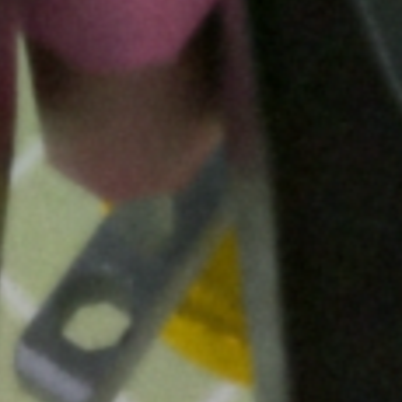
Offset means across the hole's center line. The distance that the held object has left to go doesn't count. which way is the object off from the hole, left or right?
right
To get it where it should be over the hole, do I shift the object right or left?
left
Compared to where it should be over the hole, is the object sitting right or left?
right
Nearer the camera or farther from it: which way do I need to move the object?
Nearer the camera.
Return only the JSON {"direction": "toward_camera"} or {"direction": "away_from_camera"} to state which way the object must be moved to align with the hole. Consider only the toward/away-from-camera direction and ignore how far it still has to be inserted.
{"direction": "toward_camera"}
